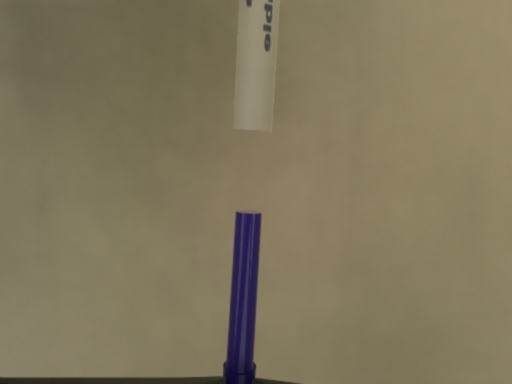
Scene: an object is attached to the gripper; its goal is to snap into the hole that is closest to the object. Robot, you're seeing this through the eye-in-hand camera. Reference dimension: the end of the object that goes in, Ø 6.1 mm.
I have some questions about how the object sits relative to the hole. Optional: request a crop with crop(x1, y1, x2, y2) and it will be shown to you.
crop(130, 100, 400, 370)
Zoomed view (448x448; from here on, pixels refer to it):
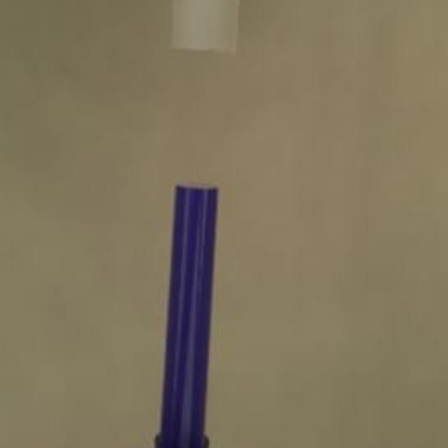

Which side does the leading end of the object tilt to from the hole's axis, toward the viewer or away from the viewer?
away

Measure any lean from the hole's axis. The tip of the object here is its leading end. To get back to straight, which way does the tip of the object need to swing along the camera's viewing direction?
Toward the camera

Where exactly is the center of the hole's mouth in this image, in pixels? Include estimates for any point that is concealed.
x=203, y=49

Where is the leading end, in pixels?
x=196, y=185

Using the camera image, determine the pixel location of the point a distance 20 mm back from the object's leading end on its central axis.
x=188, y=327

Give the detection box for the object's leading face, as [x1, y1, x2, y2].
[175, 182, 218, 188]

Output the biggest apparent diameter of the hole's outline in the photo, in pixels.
53

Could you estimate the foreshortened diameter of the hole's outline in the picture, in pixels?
0

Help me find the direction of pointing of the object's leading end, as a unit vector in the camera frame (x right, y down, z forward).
[0.06, -1.00, -0.06]

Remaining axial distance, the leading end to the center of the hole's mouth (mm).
18 mm

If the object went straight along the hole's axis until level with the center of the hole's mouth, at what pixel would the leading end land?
x=204, y=50

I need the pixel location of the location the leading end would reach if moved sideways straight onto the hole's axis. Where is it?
x=195, y=191

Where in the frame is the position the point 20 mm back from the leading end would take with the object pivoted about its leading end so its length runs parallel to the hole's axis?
x=189, y=322
